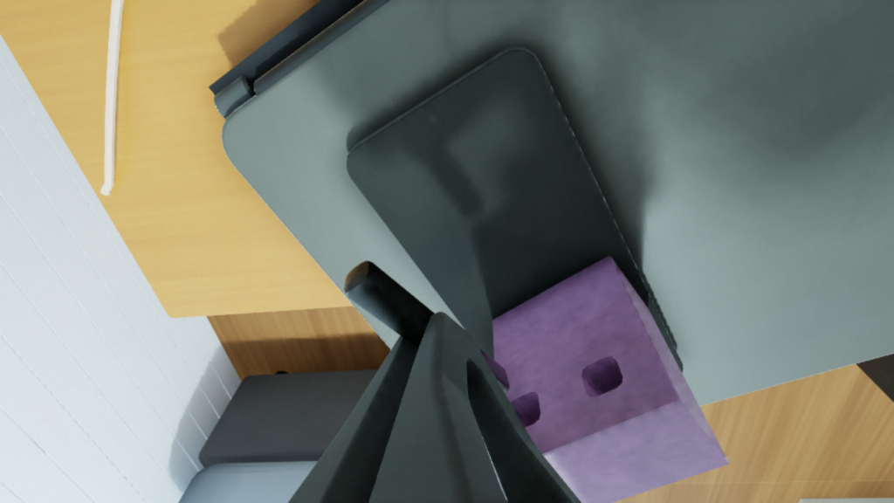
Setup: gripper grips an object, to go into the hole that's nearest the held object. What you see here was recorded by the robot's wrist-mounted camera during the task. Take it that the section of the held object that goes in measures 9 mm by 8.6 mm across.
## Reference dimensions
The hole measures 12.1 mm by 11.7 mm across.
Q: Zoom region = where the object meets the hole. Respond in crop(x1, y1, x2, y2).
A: crop(460, 350, 570, 460)
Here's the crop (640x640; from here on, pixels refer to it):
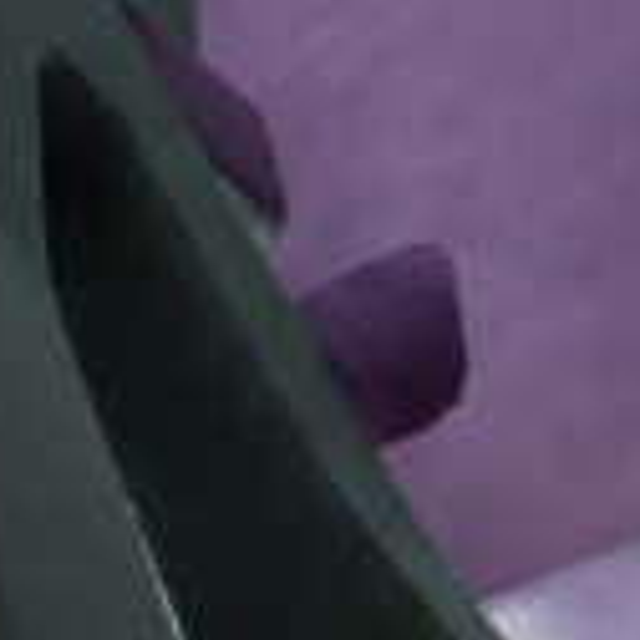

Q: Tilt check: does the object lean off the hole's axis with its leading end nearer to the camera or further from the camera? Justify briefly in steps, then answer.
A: If it were straight, the object would be seen about 52° from end-on
It's seen about 42° from end-on
Its back end leans 52 - 42 = 10° nearer to the camera, so its leading end points further from the camera
Answer: Further

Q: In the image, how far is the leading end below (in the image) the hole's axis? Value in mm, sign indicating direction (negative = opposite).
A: -0.3

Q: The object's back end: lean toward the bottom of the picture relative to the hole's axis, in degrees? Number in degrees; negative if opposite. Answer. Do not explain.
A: +5

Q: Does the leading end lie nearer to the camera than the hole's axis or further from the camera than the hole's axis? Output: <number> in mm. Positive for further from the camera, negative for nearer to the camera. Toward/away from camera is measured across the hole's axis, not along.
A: +0.4

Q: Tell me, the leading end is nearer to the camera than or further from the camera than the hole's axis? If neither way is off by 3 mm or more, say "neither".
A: neither

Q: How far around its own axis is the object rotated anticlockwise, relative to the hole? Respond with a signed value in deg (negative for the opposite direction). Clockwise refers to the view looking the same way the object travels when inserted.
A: +4

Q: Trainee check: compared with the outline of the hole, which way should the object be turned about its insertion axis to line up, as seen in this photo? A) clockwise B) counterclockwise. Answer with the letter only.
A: A

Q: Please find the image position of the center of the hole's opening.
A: (370, 354)

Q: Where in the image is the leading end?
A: (219, 199)

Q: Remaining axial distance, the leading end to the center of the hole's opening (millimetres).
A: 14.3 mm

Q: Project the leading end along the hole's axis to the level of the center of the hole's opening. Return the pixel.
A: (369, 346)

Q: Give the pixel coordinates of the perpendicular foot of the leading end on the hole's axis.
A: (218, 207)

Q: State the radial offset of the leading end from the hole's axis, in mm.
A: 0.5
